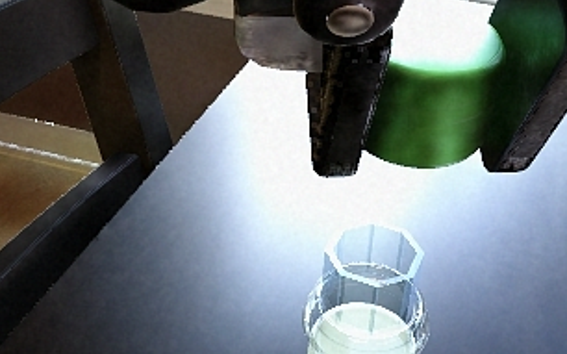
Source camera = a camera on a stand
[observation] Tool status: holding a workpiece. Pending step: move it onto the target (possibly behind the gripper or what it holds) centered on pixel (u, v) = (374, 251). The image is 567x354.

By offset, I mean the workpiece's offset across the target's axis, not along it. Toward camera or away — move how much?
4 mm away from the camera.
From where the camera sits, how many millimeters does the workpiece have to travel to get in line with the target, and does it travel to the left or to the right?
4 mm, to the left
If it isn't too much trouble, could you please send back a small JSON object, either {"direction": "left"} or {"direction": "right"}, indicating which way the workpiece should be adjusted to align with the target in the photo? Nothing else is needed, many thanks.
{"direction": "left"}
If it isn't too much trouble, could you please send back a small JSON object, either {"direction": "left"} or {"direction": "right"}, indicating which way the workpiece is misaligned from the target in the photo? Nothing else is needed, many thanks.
{"direction": "right"}
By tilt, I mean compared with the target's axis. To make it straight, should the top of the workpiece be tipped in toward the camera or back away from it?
It should be tipped 5 degrees back away from the camera.
